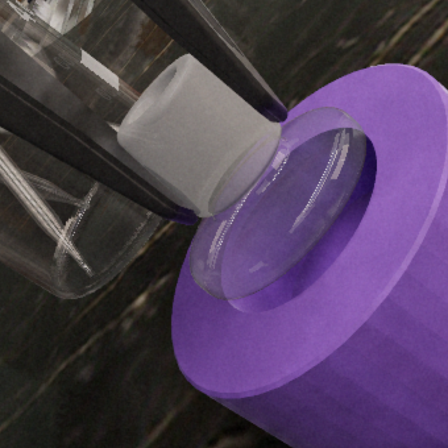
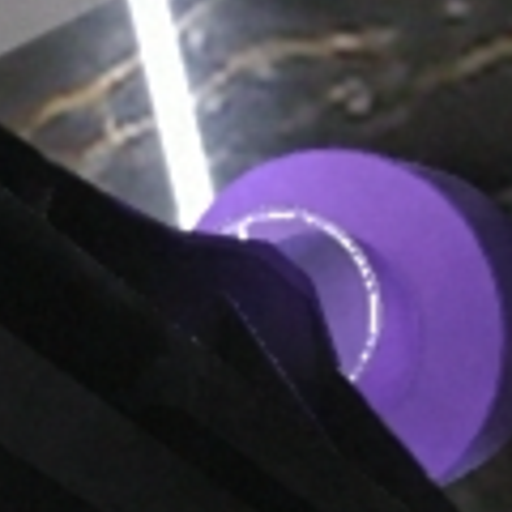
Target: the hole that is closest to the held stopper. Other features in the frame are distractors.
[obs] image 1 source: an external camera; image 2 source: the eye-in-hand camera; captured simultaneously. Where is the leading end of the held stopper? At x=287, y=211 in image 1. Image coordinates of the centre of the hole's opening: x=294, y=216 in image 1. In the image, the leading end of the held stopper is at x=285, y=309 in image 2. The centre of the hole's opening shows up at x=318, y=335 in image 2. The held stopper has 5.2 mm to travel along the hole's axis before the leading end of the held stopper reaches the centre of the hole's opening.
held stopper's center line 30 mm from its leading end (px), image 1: x=154, y=97
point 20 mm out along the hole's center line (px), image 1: x=211, y=153
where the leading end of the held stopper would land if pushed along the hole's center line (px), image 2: x=297, y=308
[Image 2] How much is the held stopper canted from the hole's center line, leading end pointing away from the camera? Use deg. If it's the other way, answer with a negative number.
1
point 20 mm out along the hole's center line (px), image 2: x=269, y=341
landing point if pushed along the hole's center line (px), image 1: x=308, y=227
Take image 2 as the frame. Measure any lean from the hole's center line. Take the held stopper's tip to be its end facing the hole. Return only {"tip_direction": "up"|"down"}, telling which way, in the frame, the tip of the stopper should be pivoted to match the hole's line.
{"tip_direction": "down"}
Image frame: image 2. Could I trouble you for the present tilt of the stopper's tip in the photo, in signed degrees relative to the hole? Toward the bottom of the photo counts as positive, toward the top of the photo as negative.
-8°
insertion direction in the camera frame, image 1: [0.74, 0.57, 0.37]
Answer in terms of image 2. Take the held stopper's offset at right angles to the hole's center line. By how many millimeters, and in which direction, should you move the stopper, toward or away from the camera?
3.6 mm toward the camera
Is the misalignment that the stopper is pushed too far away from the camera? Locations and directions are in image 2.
Yes
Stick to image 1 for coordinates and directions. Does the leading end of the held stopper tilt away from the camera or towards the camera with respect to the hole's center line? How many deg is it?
towards, 7°
